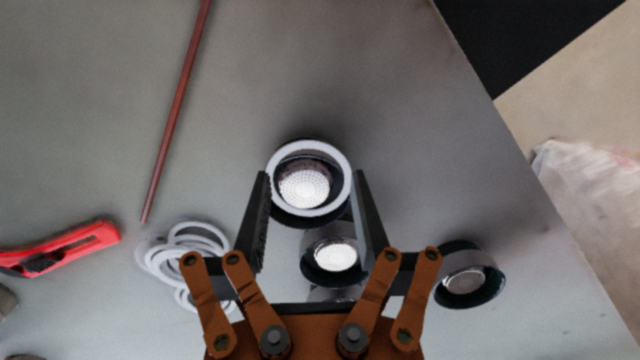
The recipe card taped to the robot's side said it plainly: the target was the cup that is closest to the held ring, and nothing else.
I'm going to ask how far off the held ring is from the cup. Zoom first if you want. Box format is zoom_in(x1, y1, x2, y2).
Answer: zoom_in(230, 70, 450, 290)
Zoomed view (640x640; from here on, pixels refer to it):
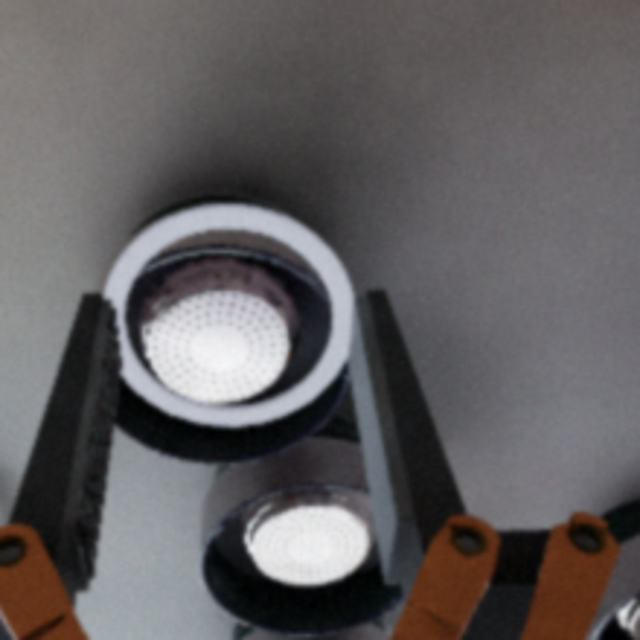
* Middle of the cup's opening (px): (219, 365)
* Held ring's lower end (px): (229, 320)
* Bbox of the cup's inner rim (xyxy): [87, 251, 348, 460]
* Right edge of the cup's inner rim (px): (349, 364)
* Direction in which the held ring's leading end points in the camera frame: [-0.02, -0.50, 0.87]
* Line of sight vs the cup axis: 37 degrees
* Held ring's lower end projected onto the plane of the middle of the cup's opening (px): (229, 309)
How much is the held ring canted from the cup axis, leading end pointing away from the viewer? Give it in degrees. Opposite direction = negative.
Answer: 4
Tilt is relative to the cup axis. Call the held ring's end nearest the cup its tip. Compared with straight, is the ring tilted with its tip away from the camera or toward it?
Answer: It's tilted with its tip away from the camera.
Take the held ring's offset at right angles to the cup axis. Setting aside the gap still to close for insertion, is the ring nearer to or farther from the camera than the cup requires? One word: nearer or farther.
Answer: nearer
